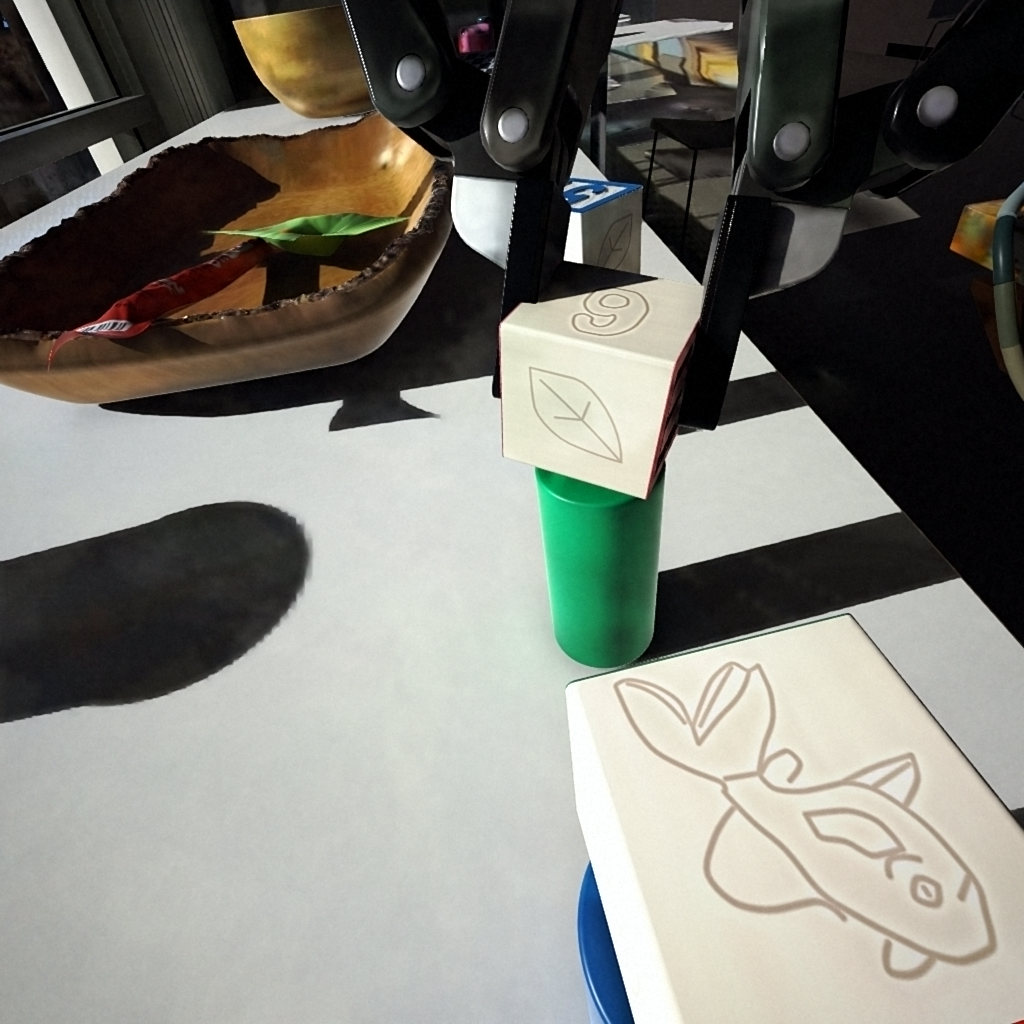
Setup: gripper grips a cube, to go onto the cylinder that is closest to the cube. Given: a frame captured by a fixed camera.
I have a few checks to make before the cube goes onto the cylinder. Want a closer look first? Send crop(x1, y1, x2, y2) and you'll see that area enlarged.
crop(480, 250, 770, 540)
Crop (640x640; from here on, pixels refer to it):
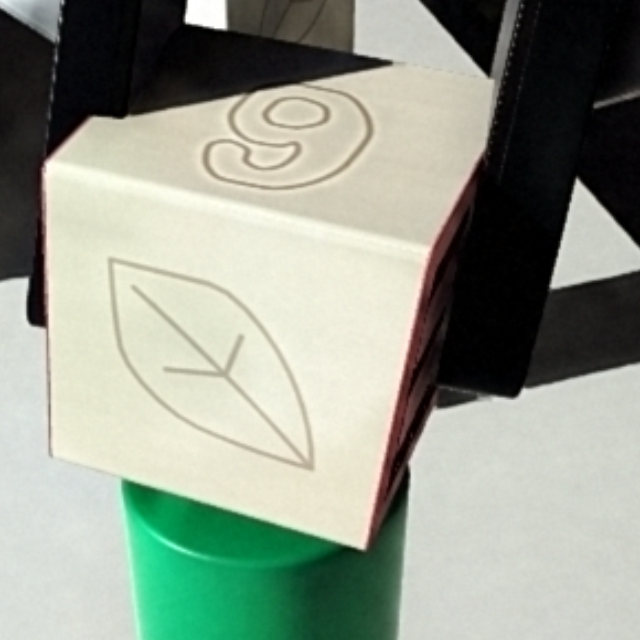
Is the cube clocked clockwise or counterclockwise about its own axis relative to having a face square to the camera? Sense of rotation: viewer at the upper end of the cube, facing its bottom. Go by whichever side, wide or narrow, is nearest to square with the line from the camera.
clockwise
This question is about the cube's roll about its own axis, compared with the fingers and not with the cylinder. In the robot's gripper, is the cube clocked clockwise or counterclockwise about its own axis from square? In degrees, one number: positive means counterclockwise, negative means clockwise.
-10
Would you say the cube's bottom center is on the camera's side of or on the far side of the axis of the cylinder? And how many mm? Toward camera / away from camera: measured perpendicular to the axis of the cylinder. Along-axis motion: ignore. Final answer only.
0.2 mm to the far side
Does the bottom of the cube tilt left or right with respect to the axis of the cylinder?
left
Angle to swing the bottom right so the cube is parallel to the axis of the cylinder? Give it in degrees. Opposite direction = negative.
6
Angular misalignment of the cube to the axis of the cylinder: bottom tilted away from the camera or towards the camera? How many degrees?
4 degrees away
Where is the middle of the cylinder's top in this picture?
[263, 466]
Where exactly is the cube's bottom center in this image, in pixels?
[257, 414]
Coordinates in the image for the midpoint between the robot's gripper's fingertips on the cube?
[275, 350]
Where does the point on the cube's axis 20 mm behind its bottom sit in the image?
[280, 230]
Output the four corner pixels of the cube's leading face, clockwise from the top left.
[167, 298], [451, 370], [370, 558], [48, 461]
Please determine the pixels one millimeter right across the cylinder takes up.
10.1
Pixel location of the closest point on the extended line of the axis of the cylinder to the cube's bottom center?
[263, 415]
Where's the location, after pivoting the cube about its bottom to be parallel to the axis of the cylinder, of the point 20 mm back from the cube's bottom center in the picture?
[254, 223]
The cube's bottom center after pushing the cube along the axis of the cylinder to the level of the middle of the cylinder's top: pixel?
[258, 465]
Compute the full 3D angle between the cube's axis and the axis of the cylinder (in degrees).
7
